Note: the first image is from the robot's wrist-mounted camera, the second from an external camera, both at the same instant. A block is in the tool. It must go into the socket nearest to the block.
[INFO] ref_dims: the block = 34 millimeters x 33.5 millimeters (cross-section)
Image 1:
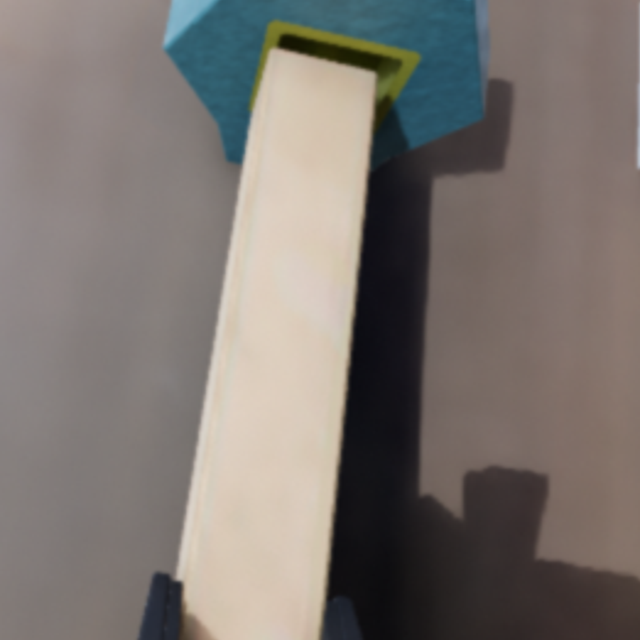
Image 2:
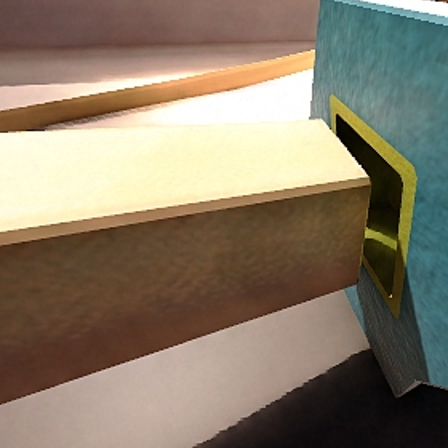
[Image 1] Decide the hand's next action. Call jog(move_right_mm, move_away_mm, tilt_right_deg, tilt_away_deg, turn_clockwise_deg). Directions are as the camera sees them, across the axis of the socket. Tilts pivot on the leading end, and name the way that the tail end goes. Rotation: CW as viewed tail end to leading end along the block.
jog(4.6, 0.1, -1, 5, -1)

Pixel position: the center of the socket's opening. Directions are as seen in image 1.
[326, 85]

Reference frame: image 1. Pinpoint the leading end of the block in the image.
[310, 96]

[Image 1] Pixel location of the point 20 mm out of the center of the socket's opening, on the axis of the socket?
[318, 142]

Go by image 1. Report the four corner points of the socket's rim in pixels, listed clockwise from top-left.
[281, 32], [404, 60], [364, 130], [260, 107]

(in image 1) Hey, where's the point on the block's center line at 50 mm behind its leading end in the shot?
[292, 235]

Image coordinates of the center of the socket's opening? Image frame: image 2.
[362, 202]

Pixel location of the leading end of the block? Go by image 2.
[340, 199]

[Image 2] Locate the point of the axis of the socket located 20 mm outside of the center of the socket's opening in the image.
[285, 223]

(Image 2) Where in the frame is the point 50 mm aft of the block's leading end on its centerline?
[95, 244]

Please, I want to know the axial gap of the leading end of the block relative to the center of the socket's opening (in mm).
4.5 mm

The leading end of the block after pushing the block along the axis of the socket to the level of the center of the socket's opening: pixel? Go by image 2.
[355, 195]

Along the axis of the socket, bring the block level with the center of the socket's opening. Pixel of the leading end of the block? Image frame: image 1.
[312, 84]
